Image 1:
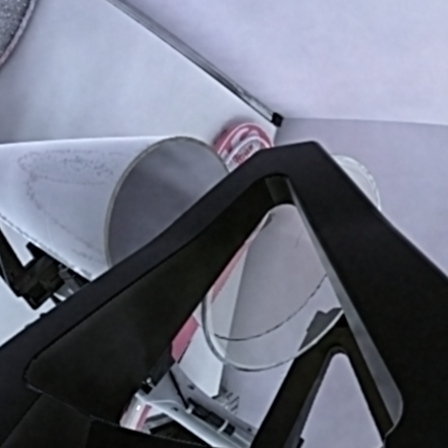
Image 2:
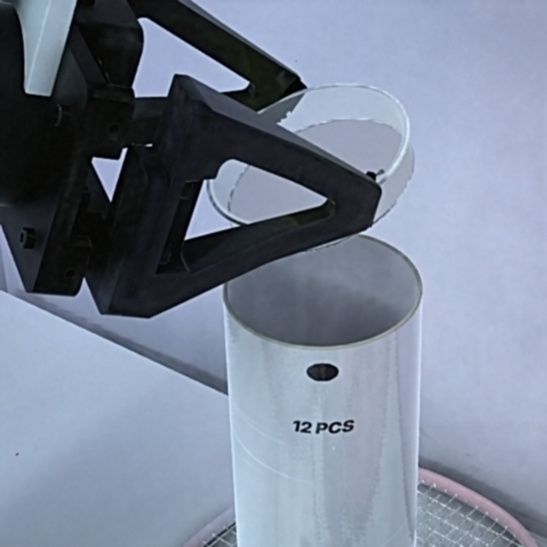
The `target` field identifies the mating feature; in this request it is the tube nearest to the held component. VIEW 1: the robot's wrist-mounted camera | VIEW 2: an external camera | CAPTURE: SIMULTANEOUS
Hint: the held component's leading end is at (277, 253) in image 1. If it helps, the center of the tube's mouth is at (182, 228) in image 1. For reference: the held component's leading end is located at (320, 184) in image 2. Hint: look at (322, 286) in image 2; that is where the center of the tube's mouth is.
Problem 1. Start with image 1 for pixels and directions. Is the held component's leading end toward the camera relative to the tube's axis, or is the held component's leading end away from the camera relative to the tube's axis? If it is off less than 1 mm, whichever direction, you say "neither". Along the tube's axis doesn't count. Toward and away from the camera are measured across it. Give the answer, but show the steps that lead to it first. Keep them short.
Image 1: leading end at (277, 253), tube at (182, 228)
Image 2: leading end at (320, 184), tube at (322, 286)
Let g be the gap along the axis, d the offset away from image 1's camera, and s the offset downward in image 1
s ≈ 0.7 mm
In image 1 it looks 28.4 mm out along the axis: 0.7 g + 0.72 d = 28.4
In image 2 it looks 31.8 mm out along the axis: 0.8 g - 0.36 d - 0.48 s = 31.8
Solving: g = 40.3 mm, d = 0.3 mm
So: neither

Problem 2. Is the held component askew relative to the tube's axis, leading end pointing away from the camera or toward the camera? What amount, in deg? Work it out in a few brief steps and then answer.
Leading end at (277, 253)
10 mm back along its center line: (300, 268)
If it were straight, that would be at (307, 260)
The difference has a component of 2.8 px toward the camera
At about 1.52 px/mm, that's 2.8 / 1.52 = 1.8 mm
Its back end leans asin(1.8 / 10) = 10° that way, so its leading end points away from the camera
So: away, 10°
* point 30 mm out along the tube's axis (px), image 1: (248, 244)
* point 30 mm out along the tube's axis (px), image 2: (320, 210)
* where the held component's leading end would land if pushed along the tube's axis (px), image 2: (322, 288)
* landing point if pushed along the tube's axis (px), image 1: (182, 230)
